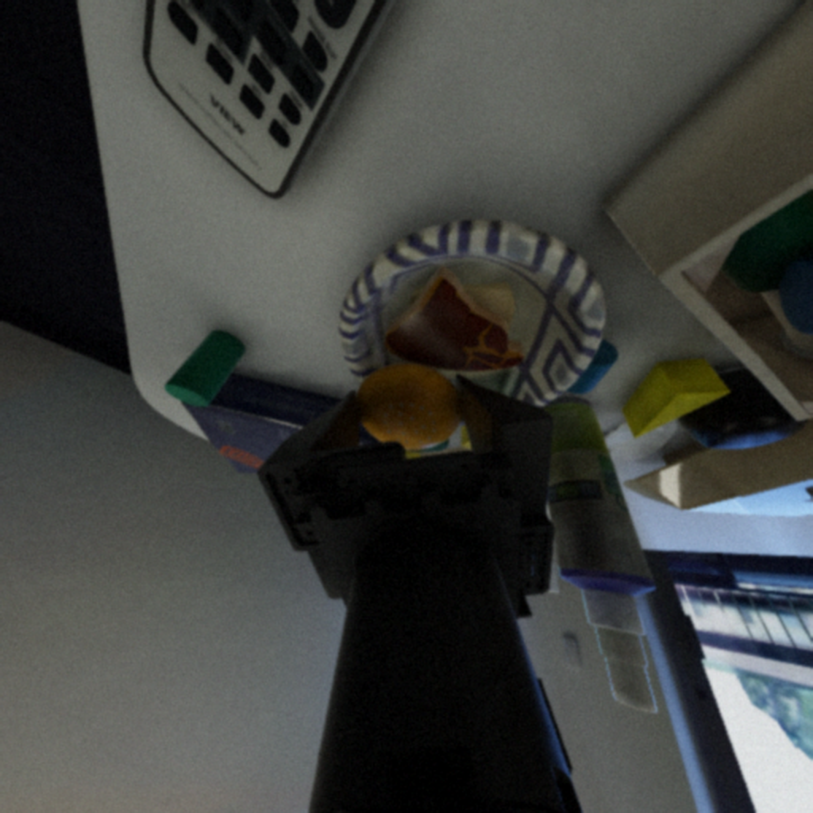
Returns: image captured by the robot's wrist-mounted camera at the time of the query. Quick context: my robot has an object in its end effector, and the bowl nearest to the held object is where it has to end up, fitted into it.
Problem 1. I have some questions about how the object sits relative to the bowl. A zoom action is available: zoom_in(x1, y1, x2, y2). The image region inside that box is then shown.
zoom_in(180, 150, 670, 640)
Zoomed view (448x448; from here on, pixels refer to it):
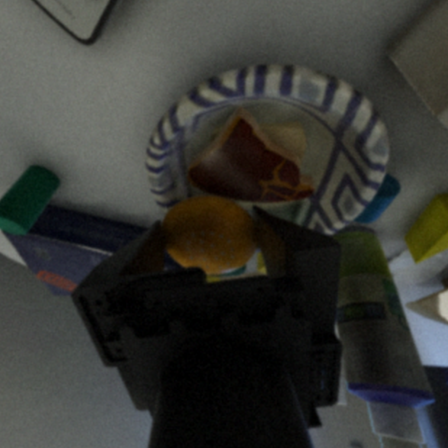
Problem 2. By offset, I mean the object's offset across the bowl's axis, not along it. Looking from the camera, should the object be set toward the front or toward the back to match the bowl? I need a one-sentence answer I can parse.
It should be set toward the front.
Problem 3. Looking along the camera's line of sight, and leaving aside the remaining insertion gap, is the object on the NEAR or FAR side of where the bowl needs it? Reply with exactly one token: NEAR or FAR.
FAR
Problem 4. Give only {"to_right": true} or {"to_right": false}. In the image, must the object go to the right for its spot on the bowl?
{"to_right": true}
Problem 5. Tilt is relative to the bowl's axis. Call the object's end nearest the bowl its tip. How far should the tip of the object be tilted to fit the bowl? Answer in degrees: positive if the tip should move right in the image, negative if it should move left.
+2°
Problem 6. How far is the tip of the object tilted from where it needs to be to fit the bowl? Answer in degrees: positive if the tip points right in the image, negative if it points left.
-2°
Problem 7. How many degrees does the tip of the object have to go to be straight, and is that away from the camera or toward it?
15°, toward the camera
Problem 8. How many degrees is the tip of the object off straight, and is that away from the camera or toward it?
15°, away from the camera
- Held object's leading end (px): [209, 233]
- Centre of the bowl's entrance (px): [253, 197]
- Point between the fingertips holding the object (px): [208, 219]
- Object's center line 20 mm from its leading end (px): [206, 251]
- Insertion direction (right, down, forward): [0.14, -0.82, 0.56]
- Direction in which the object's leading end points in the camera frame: [0.10, -0.64, 0.76]
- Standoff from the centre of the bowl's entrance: 12.2 mm
